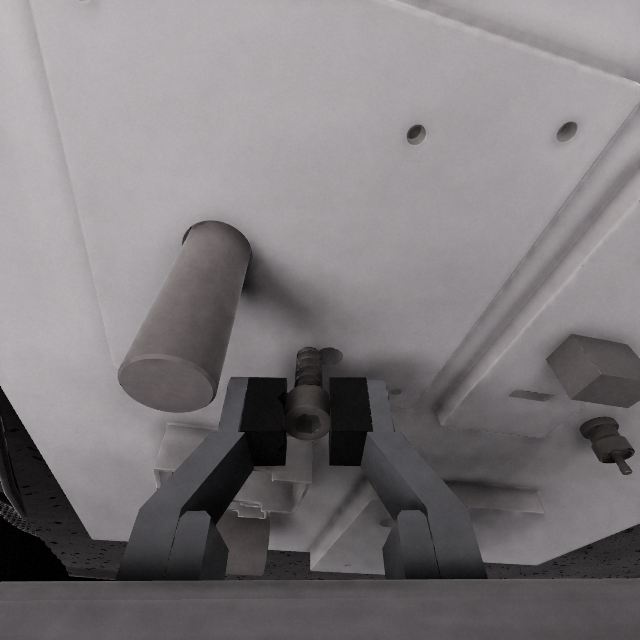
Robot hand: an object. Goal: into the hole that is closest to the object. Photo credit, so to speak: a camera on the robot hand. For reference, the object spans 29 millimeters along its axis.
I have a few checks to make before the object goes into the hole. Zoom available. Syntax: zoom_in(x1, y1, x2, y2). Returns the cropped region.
zoom_in(240, 320, 390, 470)
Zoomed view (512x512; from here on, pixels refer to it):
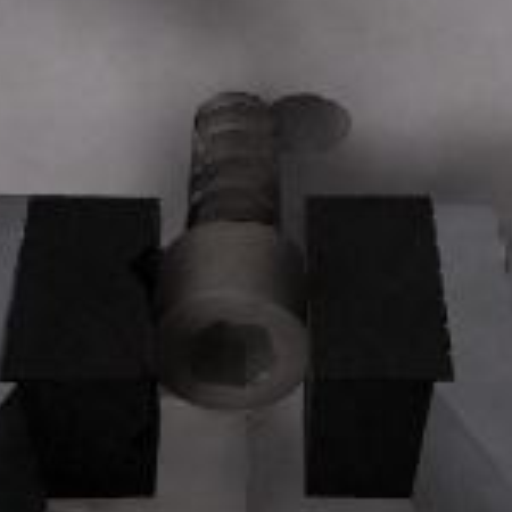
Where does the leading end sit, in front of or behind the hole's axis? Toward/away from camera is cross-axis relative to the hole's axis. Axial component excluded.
In front
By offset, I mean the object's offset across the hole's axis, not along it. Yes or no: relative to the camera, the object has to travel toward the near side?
No
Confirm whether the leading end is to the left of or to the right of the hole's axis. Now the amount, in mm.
6.5 mm left
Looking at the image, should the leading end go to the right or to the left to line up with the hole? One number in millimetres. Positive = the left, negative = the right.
-6.5
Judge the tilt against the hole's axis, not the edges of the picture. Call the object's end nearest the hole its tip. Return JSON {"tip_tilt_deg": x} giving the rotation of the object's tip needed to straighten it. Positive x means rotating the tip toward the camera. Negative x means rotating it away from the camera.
{"tip_tilt_deg": 12}
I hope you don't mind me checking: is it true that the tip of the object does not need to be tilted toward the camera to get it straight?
No
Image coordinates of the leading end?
(236, 124)
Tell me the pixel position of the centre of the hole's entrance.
(304, 126)
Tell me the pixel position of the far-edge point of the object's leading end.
(237, 158)
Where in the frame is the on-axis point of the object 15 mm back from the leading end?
(233, 232)
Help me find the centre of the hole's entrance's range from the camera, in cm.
11.8 cm
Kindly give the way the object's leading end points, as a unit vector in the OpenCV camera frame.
[-0.01, -0.52, 0.86]
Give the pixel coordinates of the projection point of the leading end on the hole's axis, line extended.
(305, 139)
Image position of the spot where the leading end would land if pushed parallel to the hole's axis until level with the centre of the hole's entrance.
(237, 111)
